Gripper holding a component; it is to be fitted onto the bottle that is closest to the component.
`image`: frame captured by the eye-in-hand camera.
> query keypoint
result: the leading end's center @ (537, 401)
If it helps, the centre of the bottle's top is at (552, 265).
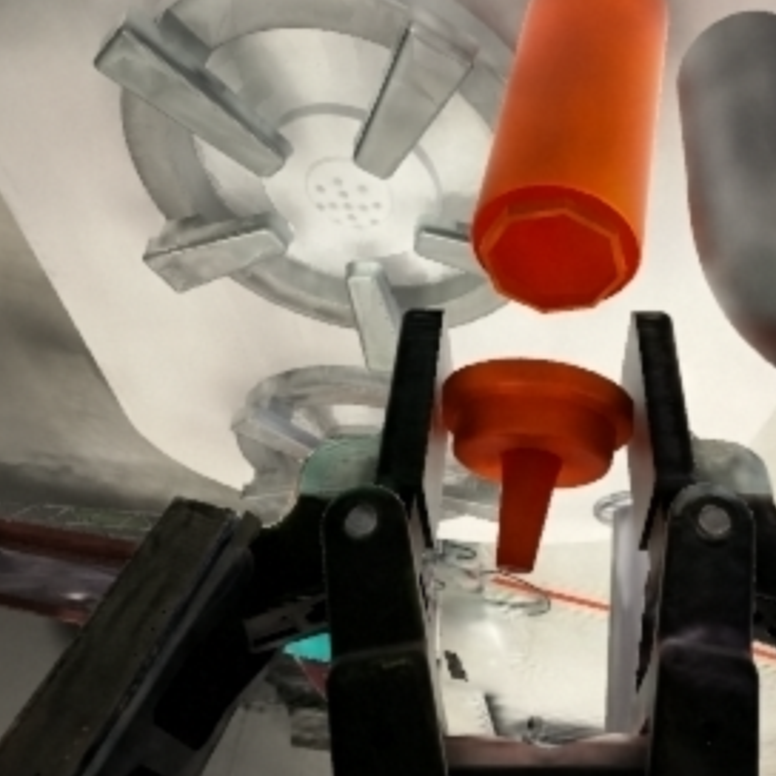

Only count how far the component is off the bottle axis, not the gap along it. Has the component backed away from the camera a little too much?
Yes
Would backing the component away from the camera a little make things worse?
Yes
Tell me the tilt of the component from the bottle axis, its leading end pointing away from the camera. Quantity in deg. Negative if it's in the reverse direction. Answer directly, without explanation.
-9
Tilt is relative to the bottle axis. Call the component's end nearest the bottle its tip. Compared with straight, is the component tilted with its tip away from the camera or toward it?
It's tilted with its tip toward the camera.
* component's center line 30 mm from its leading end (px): (524, 565)
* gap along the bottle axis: 31 mm
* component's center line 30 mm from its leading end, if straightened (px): (522, 555)
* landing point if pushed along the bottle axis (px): (550, 275)
